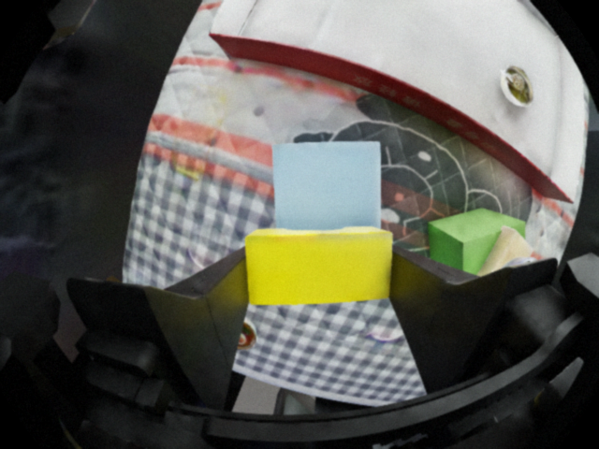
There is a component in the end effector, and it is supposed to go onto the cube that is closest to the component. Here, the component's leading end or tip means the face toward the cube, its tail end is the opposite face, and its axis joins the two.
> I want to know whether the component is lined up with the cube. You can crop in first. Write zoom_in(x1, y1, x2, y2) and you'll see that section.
zoom_in(130, 80, 430, 380)
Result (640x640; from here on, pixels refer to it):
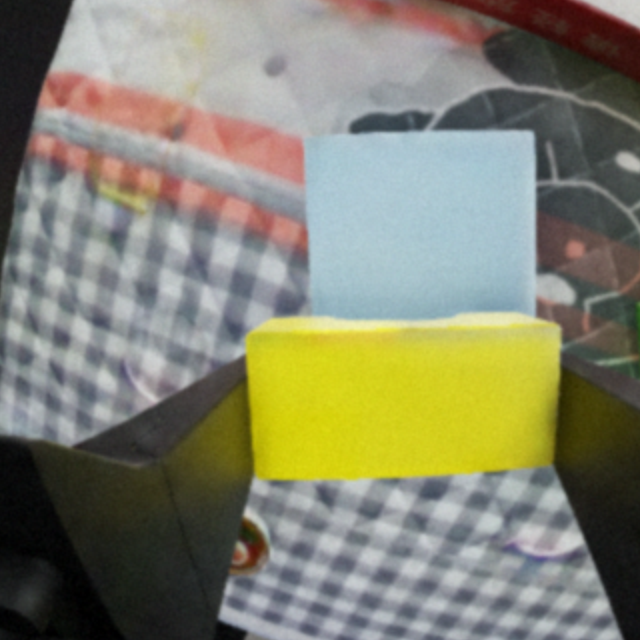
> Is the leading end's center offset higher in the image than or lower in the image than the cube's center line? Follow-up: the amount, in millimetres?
28.0 mm lower
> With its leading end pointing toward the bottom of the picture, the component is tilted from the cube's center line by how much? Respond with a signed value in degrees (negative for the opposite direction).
+8
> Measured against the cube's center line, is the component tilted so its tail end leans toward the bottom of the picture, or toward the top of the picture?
up
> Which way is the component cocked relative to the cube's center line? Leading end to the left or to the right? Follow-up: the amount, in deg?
7° left
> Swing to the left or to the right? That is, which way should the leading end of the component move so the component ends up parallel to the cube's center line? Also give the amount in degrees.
7° right
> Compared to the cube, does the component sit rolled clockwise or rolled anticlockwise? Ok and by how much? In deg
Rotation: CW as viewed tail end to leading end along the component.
1° clockwise
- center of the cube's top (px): (423, 250)
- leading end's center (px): (396, 375)
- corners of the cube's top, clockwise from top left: (301, 136), (536, 130), (534, 363), (314, 365)
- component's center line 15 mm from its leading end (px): (402, 391)
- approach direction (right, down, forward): [0.11, -0.22, 0.97]
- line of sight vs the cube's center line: 6°
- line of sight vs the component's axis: 13°
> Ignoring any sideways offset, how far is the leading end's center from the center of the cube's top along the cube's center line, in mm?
Unclear from nearly end-on: roughly 4 to 17 mm. A side view would settle it.
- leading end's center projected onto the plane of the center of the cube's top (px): (399, 356)
